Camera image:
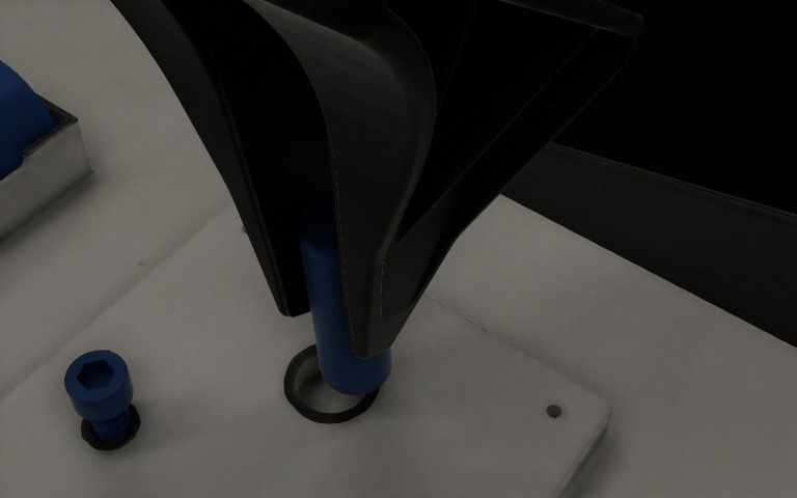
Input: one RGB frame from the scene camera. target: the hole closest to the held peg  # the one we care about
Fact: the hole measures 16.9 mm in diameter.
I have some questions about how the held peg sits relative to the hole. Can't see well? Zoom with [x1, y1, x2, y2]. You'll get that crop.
[240, 268, 470, 498]
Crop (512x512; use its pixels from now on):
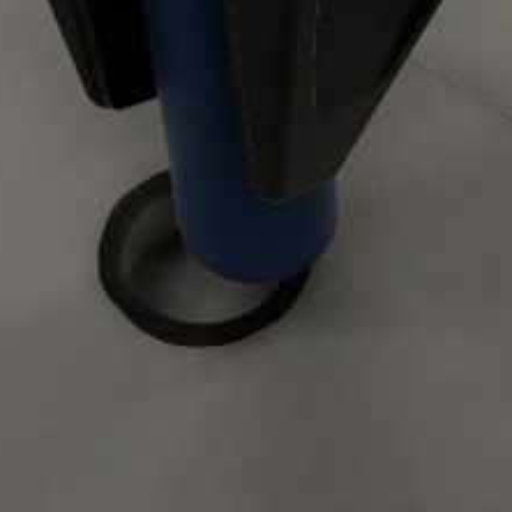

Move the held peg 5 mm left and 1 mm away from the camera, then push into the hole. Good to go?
No. Swing the held peg's tail end 3 degrees right and 3 degrees away from the camera, pivoting on its bottom. Then make that move, and push it straight in.
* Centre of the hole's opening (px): x=204, y=251
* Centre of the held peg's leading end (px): x=258, y=215
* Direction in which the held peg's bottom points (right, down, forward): [0.02, 0.61, 0.79]
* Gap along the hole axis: 8 mm
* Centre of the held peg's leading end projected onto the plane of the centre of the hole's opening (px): x=258, y=258
